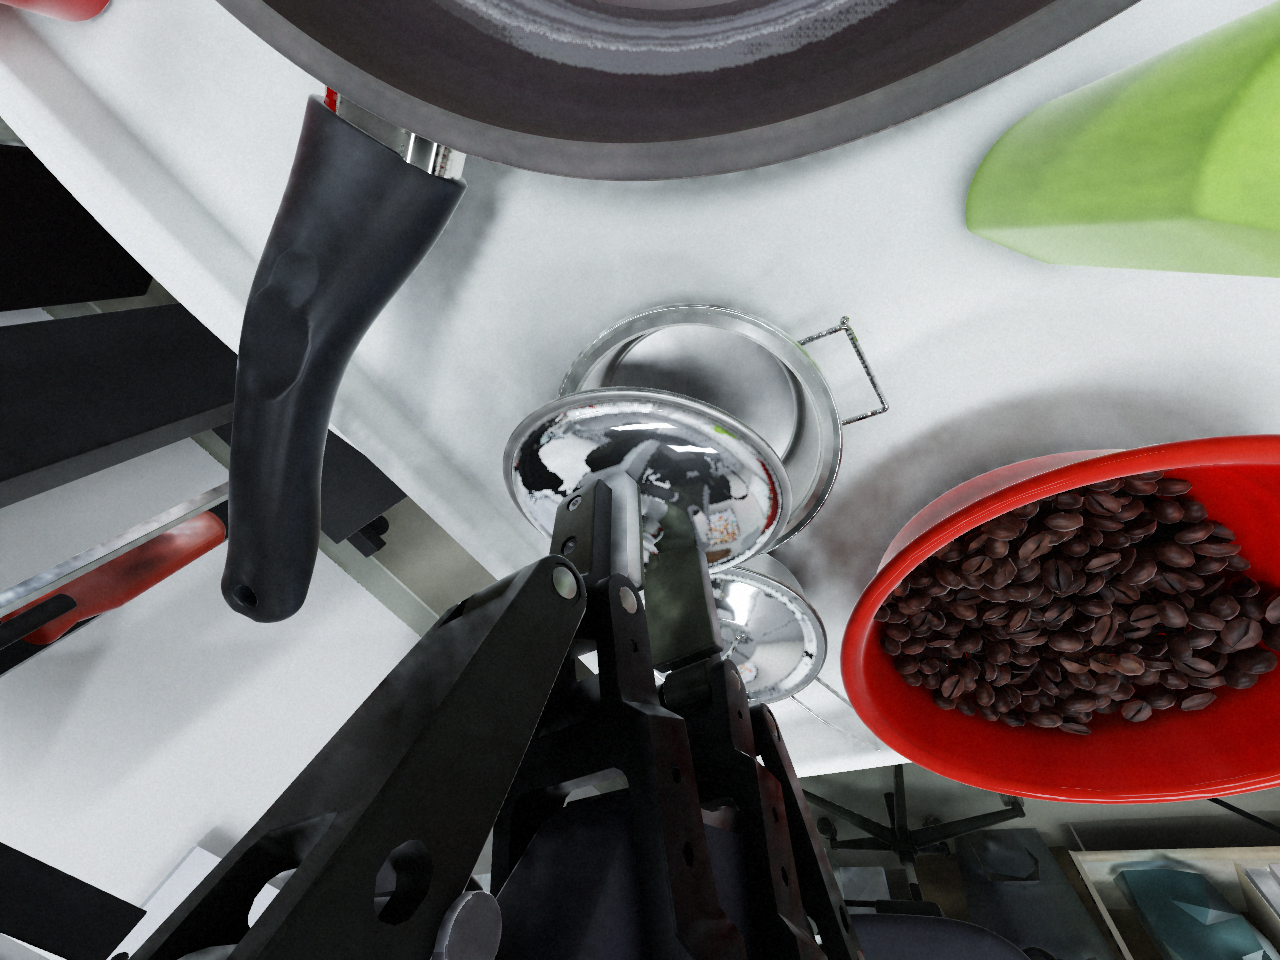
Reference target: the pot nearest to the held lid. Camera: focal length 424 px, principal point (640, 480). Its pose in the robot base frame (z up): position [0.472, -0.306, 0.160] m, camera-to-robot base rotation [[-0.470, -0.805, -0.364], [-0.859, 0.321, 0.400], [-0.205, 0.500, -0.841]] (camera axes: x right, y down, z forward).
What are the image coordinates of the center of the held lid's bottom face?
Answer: (643, 500)

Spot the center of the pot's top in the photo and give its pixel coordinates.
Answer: (687, 456)

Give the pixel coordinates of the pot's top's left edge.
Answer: (551, 415)

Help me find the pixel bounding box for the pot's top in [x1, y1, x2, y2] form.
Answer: [552, 302, 843, 566]

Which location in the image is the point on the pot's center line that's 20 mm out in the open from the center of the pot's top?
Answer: (680, 485)

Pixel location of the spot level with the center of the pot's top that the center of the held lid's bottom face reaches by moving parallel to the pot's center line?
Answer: (652, 476)

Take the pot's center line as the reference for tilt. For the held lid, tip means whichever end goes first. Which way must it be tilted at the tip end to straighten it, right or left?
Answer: right

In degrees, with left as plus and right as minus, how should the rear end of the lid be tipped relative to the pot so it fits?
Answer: +7°

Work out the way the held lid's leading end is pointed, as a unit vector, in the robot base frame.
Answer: [0.30, -0.11, -0.95]

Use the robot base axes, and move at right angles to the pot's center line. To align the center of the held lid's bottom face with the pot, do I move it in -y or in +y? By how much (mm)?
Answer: -y, 15.5 mm

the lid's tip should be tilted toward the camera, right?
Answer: no

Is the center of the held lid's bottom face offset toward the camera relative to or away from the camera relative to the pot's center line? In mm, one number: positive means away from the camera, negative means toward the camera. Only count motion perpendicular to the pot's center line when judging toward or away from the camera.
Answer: 12.0

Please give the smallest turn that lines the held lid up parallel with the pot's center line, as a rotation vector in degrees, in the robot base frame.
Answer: [6, 17, 0]

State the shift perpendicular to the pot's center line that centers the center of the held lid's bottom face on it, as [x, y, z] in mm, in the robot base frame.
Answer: [2.3, -15.5, 0.0]
